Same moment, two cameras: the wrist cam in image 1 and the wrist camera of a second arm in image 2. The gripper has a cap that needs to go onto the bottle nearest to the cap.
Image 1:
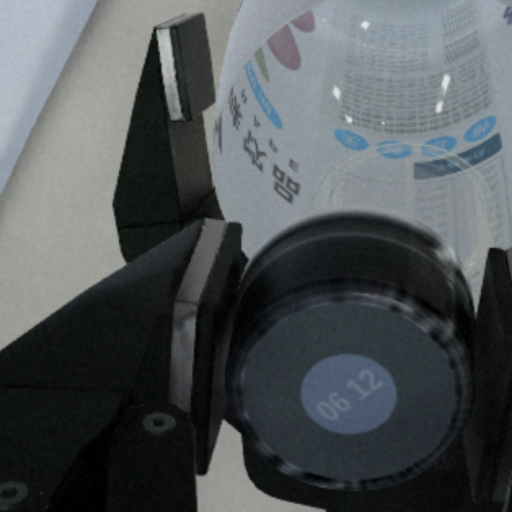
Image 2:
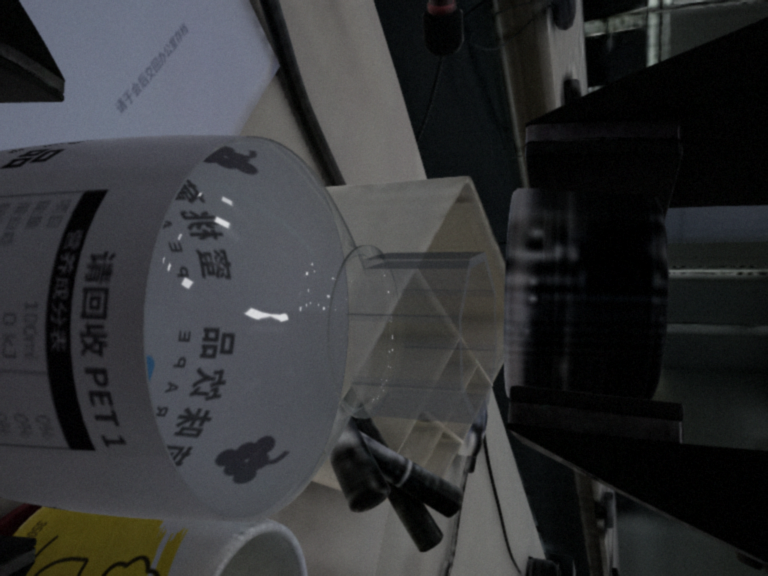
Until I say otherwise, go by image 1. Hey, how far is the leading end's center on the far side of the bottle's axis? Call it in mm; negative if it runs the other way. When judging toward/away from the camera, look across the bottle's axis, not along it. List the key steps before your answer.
Image 1: leading end at (355, 310), bottle at (403, 296)
Image 2: leading end at (512, 294), bottle at (480, 335)
Let g be the gap along the axis, d the offset away from image 1's camera, and s the offset to the right in image 1
s ≈ -6.5 mm
In image 1 it looks 1.9 mm out along the axis: 0.59 g + 0.81 d + 0.03 s = 1.9
In image 2 it looks 4.7 mm out along the axis: 0.98 g - 0.22 d - 0.03 s = 4.7
Solving: g = 4.4 mm, d = -0.7 mm
=> -0.7

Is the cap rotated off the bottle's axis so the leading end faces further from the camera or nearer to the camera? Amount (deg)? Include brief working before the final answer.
If it were straight, the cap would be seen about 37° from end-on
It's seen about 30° from end-on
Its back end leans 37 - 30 = 7° nearer to the camera, so its leading end points further from the camera
=> further, 7°
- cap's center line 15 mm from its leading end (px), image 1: (351, 371)
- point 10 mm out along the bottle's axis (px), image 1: (403, 341)
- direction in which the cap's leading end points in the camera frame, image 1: [0.05, -0.46, 0.89]
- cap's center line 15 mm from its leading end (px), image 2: (615, 297)
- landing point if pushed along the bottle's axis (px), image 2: (483, 294)
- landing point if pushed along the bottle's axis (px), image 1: (356, 291)
